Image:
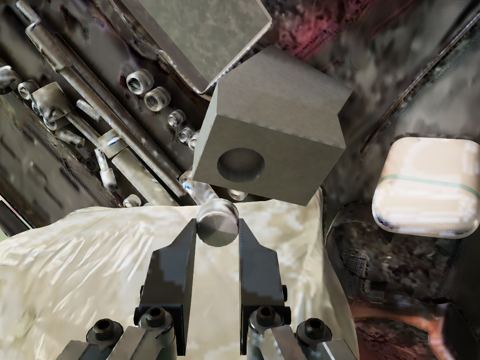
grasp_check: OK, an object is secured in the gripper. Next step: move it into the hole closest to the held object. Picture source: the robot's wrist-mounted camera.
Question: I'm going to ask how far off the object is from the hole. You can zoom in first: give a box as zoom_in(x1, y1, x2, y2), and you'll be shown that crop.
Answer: zoom_in(160, 120, 310, 270)
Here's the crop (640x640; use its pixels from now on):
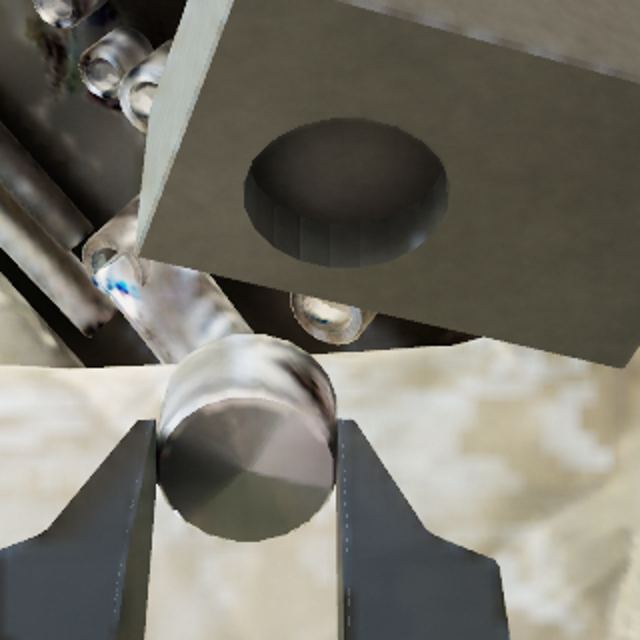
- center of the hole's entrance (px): (346, 196)
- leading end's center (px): (249, 406)
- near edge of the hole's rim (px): (349, 117)
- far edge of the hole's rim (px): (343, 268)
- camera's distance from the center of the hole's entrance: 20.0 cm
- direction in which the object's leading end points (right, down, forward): [-0.02, -0.46, 0.89]
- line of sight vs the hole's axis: 43°
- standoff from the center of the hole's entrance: 24 mm
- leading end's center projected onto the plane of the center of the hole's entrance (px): (256, 242)
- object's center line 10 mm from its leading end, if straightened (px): (246, 483)
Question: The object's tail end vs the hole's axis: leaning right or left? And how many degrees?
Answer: 0°
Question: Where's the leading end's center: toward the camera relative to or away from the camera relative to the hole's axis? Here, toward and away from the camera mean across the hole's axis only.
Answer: away
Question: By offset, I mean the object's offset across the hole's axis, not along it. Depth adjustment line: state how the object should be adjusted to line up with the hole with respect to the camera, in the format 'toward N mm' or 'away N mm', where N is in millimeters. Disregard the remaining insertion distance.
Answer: toward 8 mm
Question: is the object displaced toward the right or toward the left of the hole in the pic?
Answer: toward the left
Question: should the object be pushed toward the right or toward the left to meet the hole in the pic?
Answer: toward the right
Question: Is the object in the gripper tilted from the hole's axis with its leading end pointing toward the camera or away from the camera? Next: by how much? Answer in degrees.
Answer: 18° away
